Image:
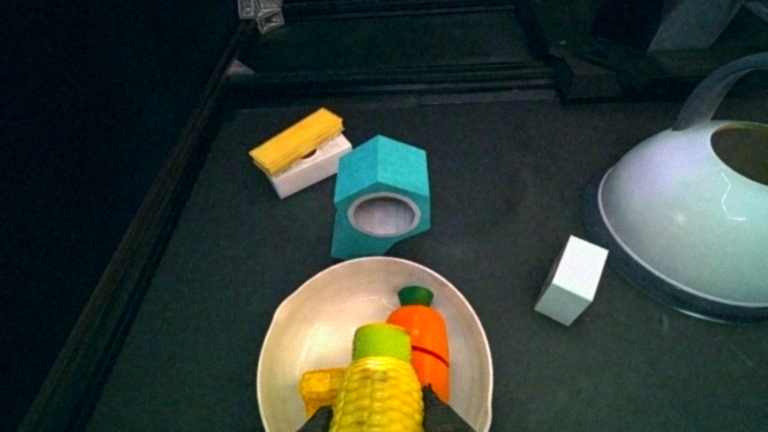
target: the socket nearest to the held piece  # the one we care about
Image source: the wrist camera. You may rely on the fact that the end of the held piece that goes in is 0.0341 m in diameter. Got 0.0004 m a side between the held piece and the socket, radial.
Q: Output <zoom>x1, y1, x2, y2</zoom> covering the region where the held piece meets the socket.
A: <zoom>210, 52, 590, 432</zoom>
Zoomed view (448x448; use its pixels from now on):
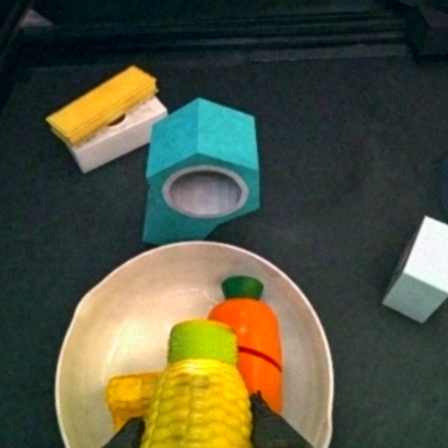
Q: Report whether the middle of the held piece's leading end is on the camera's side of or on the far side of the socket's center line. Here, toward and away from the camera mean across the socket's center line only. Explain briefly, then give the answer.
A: Leading end at (203, 332), socket at (205, 193)
Gap along the axis ≈ 67.6 mm
Pushed straight in, it lands at (204, 190)
Its miss has a component of 3.2 px towards the camera
Scale that way ≈ 1.28 px/mm
Offset = 3.2 / 1.28 = 2.5 mm
So: Camera's side
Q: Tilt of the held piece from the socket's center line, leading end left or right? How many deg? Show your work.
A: Leading end at (203, 332)
30 mm back along its center line: (200, 420)
If it were straight, that would be at (202, 421)
The difference has a component of 2.0 px left
At about 3.0 px/mm, that's 2.0 / 3.0 = 0.7 mm
Its rear end leans asin(0.7 / 30) = 1° that way, so its leading end points right
So: 1 degree right
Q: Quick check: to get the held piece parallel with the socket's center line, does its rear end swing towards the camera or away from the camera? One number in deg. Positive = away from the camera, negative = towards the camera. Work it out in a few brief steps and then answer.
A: If it were straight, the held piece would be seen about 71° from end-on
It's seen about 69° from end-on
Its rear end leans 71 - 69 = 2° towards the camera, so its leading end points away from the camera
So: 2
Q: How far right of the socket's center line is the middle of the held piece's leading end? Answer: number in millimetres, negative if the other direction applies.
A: -0.4
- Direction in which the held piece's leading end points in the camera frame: [0.03, -0.78, 0.63]
